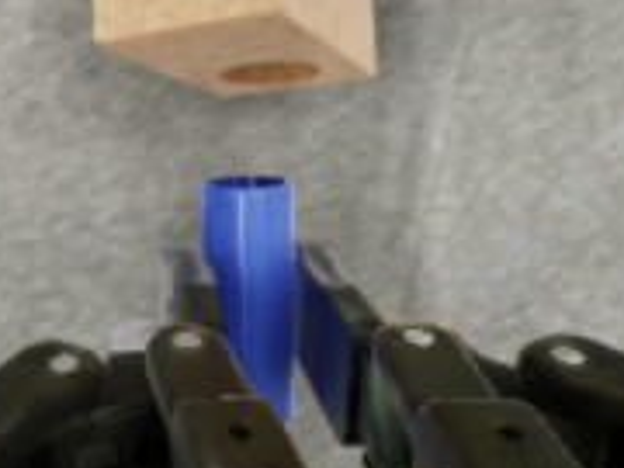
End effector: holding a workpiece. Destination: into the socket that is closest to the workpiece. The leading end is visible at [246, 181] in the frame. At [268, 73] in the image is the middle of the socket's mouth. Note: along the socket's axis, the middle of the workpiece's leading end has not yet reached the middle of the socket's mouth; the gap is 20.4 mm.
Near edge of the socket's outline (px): [268, 61]
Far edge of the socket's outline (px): [267, 84]
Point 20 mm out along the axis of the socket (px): [272, 177]
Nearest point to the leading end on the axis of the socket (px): [272, 179]
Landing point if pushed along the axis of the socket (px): [242, 77]
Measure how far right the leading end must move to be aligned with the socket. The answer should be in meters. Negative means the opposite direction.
0.0048
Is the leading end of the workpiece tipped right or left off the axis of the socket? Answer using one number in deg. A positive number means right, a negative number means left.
1
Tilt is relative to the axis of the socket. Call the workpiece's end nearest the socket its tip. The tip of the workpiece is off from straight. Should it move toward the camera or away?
away
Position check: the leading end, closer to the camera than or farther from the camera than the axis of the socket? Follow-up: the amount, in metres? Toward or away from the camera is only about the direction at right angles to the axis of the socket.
Can't tell exactly from this view: probably between 0.0080 m closer and 0.0050 m farther. I'd look again from closer, or from another side.
